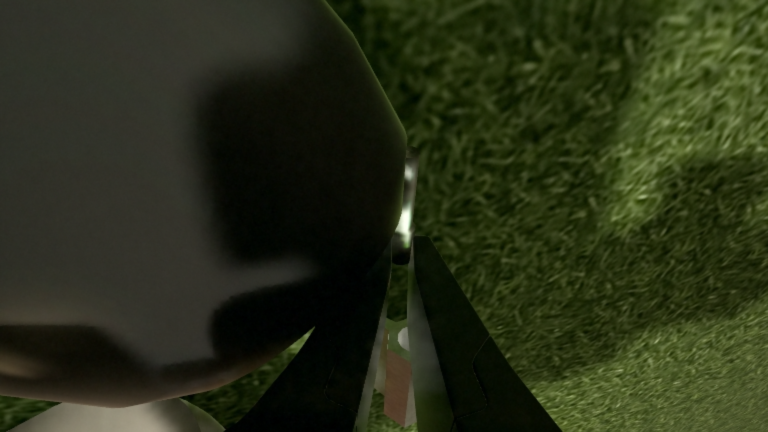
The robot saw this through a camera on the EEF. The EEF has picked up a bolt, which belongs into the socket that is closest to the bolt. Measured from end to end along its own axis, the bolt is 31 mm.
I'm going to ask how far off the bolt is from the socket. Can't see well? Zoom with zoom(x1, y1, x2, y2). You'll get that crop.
zoom(190, 132, 490, 432)
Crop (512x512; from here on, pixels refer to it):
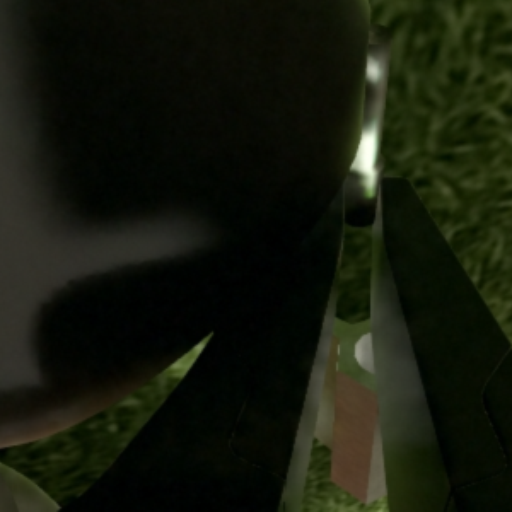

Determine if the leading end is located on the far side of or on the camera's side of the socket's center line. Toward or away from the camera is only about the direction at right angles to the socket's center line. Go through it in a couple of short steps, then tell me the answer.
Leading end at (359, 212), socket at (380, 352)
Gap along the axis ≈ 29.3 mm
Pushed straight in, it lands at (350, 334)
Its miss has a component of 14.8 px away from the camera
Scale that way ≈ 5.0 px/mm
Offset = 14.8 / 5.0 = 3.0 mm
So: Far side

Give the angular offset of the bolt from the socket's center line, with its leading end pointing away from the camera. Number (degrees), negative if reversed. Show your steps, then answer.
If it were straight, the bolt would be seen about 45° from end-on
It's seen about 44° from end-on
Its back end leans 45 - 44 = 1° towards the camera, so its leading end points away from the camera
So: +1

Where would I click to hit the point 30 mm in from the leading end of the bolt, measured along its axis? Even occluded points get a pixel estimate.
(374, 41)

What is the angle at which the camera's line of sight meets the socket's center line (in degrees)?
35°

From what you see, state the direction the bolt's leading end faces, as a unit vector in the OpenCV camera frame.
[-0.04, 0.75, 0.67]

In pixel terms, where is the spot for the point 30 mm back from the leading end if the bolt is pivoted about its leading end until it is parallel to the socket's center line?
(371, 38)
